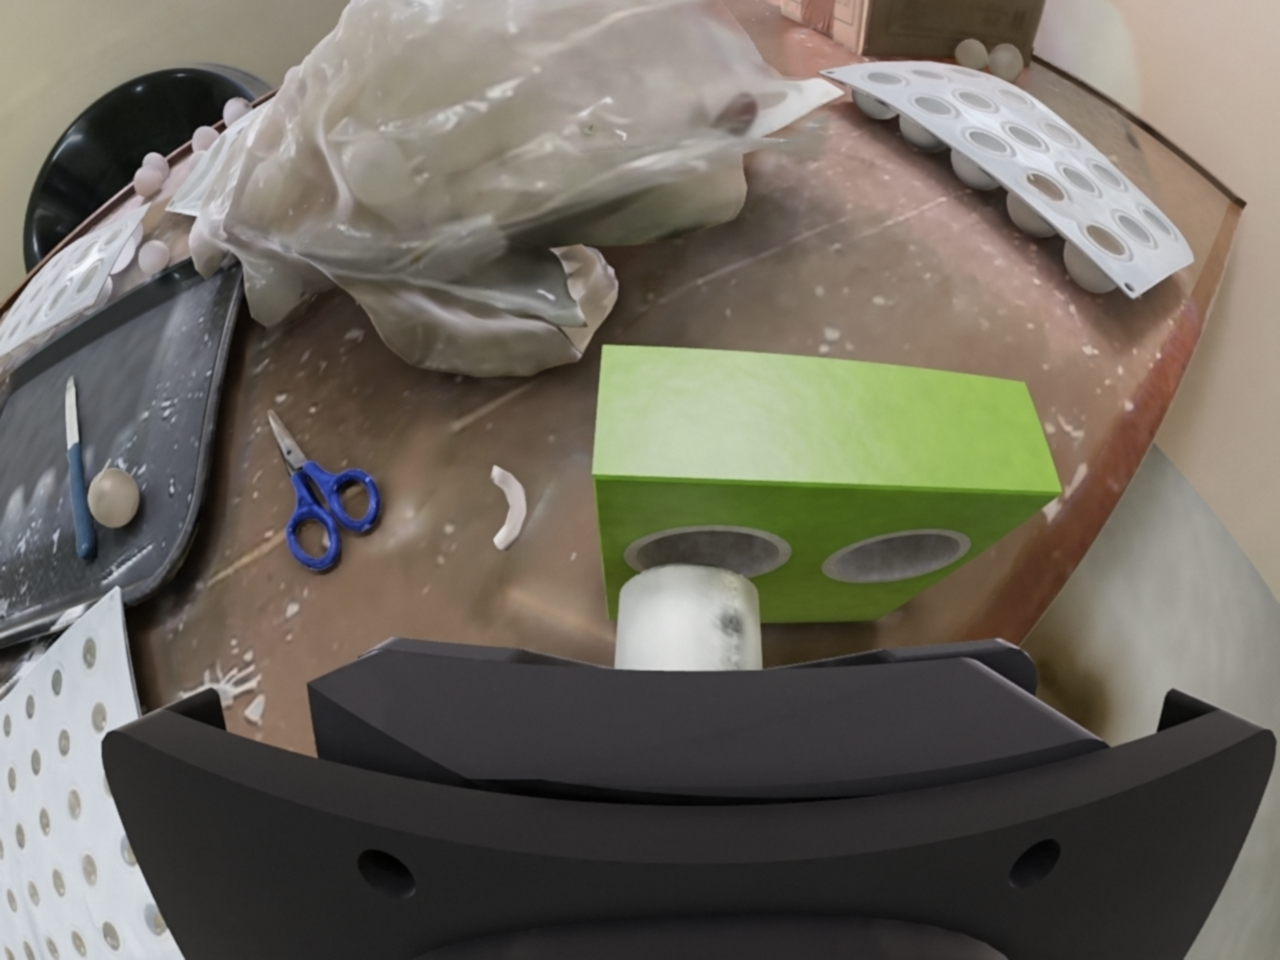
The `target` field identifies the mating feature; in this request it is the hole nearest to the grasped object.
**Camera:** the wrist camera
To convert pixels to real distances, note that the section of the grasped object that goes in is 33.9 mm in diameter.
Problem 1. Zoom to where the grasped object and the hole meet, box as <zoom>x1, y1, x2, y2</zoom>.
<zoom>530, 390, 840, 700</zoom>
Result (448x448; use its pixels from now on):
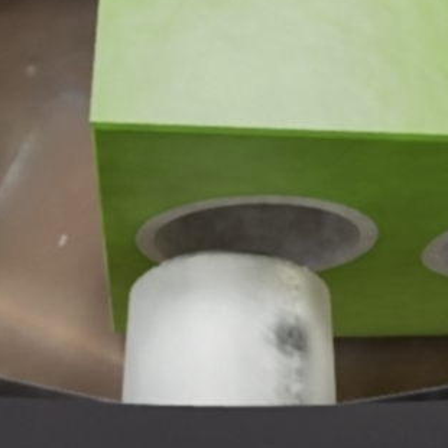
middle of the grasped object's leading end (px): (229, 293)
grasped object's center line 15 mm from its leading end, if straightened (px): (229, 380)
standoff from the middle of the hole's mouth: 7.2 mm
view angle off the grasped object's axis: 64°

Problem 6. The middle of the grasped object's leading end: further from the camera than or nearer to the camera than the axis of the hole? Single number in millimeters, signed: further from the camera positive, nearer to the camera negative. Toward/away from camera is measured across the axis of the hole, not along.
5.5

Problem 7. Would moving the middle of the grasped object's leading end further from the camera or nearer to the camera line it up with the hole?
nearer
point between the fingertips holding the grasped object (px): (226, 445)
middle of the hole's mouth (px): (256, 242)

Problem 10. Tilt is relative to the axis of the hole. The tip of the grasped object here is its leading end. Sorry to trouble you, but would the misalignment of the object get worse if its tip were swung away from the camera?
Yes
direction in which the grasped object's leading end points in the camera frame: [0.05, -0.79, 0.61]
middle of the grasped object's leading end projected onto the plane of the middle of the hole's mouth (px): (229, 253)

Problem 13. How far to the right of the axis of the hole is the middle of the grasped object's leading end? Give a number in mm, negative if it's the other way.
-4.7

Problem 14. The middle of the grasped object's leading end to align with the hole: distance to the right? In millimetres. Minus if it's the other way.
4.7
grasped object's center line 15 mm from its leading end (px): (229, 375)
